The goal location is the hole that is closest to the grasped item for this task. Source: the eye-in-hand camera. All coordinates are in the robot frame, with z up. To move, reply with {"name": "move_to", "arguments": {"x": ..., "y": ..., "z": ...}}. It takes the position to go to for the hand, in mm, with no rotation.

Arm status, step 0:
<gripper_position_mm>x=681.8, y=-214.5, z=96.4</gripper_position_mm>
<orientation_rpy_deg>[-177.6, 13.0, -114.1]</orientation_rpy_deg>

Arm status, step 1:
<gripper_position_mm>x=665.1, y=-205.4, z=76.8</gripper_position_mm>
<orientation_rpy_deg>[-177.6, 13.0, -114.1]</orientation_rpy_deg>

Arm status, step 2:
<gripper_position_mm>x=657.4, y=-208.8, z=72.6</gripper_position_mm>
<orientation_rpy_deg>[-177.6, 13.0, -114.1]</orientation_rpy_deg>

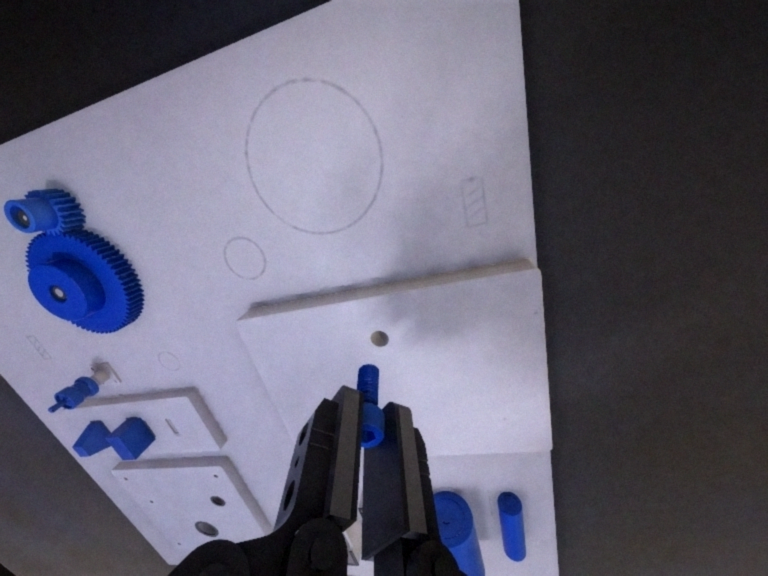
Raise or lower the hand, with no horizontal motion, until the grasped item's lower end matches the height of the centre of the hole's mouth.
{"name": "move_to", "arguments": {"x": 657.4, "y": -208.8, "z": 45.4}}
